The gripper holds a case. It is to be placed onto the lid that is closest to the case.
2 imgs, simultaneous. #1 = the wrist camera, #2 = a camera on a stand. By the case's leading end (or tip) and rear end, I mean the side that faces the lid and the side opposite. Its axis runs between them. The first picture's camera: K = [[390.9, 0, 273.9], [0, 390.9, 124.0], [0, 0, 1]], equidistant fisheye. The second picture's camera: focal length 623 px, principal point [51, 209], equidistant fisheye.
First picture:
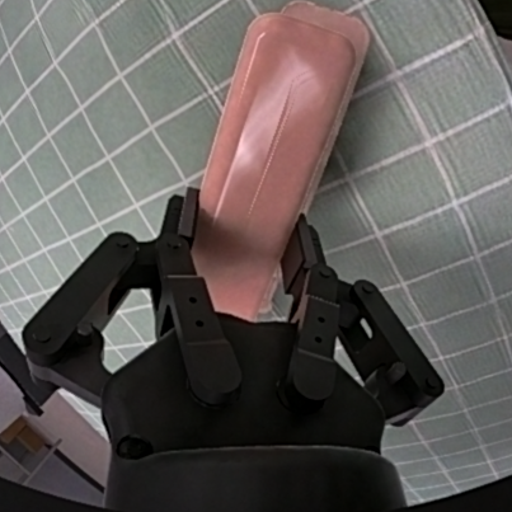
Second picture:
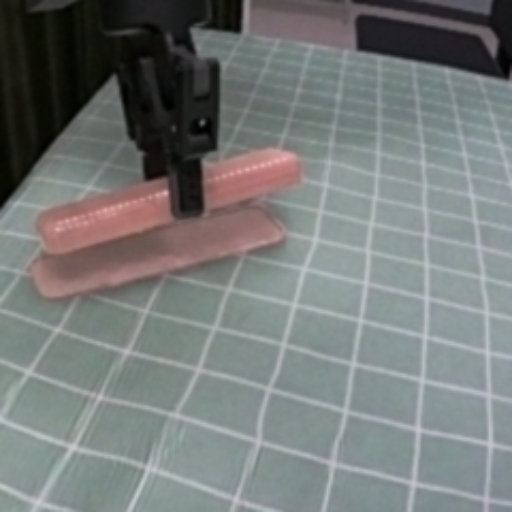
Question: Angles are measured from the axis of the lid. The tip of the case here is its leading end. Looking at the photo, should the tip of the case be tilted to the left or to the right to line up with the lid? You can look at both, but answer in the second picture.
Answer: To the left.

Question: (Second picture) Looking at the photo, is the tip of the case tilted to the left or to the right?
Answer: To the right.

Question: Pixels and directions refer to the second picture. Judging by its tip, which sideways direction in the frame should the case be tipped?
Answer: Left

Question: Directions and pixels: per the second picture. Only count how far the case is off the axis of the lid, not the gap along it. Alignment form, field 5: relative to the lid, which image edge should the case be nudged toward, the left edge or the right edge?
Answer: Left edge

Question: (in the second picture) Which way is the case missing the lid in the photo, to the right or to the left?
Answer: It's missing it to the right.

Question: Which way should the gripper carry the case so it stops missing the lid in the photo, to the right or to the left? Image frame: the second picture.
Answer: It should carry it to the left.

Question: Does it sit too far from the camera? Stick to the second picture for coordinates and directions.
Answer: No.

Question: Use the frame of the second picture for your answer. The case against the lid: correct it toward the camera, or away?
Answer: away

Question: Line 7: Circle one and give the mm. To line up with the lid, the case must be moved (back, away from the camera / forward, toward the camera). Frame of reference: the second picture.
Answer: Back, away from the camera, 3 mm

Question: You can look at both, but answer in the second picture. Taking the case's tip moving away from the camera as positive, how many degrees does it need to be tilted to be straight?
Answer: 19°
